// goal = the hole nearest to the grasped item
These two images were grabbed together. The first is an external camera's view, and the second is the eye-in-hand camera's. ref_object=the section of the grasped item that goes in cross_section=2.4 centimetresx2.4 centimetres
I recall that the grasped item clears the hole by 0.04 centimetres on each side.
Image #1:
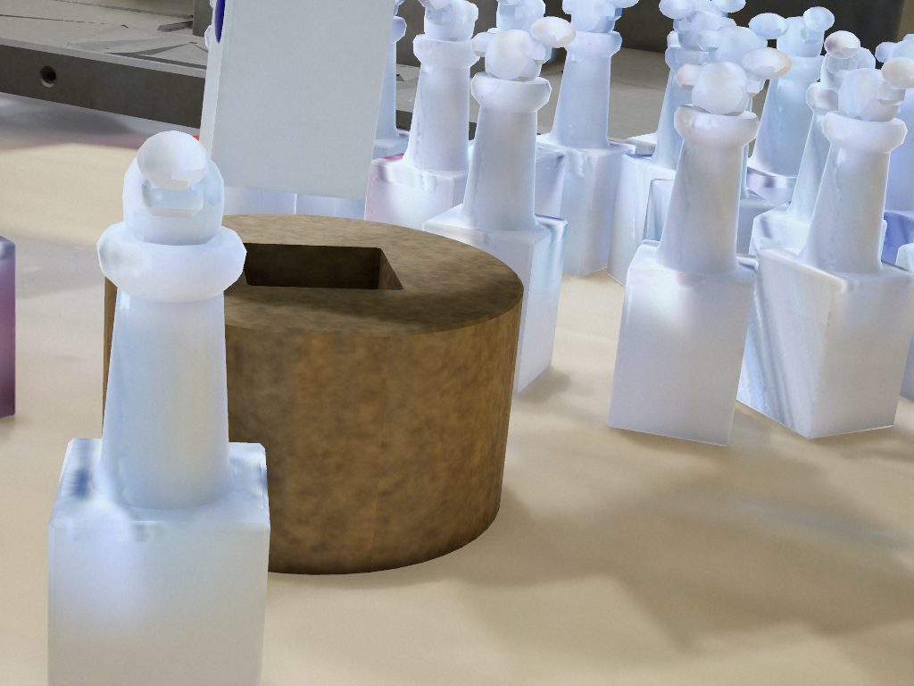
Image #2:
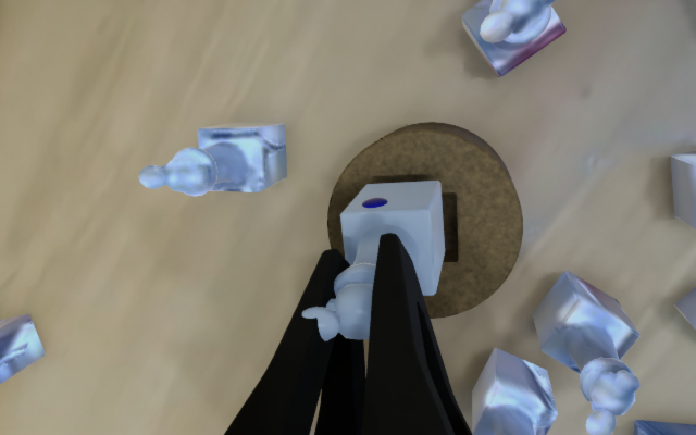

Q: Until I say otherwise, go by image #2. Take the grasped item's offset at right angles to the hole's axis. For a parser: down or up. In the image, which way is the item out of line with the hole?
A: up
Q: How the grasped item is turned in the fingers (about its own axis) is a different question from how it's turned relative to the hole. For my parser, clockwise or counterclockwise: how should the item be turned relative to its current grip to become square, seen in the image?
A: counterclockwise
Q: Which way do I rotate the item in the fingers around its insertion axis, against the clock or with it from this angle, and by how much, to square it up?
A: Against the clock, 8°
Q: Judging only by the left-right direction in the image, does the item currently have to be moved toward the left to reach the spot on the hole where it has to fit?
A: No
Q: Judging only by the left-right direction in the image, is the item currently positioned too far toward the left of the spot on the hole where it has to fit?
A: Yes
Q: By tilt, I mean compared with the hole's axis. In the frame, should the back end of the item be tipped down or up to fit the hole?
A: up
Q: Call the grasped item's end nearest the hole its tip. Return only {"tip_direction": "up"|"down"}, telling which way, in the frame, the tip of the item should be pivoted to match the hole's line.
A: {"tip_direction": "down"}
